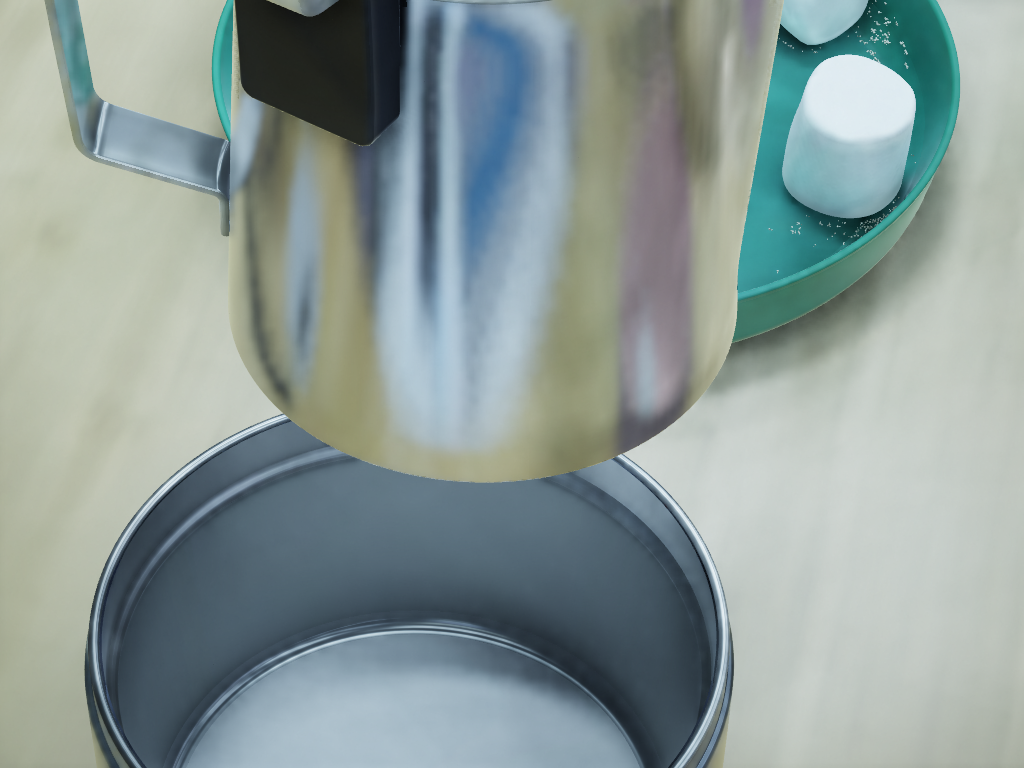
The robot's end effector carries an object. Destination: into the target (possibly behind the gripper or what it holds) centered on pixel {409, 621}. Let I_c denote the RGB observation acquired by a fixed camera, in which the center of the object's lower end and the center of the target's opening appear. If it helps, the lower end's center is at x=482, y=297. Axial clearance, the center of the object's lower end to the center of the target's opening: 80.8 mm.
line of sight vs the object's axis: 46°
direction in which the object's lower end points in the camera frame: [-0.02, 0.70, 0.72]
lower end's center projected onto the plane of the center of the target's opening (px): x=478, y=625
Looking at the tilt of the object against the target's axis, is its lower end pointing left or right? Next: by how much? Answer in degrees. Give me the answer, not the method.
0°
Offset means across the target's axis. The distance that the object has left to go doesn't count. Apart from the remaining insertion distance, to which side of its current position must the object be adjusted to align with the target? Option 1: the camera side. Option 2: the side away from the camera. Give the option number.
2
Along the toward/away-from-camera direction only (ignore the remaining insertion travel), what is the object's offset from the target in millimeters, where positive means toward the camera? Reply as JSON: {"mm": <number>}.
{"mm": 1.0}
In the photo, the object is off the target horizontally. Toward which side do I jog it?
The left side
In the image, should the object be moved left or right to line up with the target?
Left
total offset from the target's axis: 12.2 mm
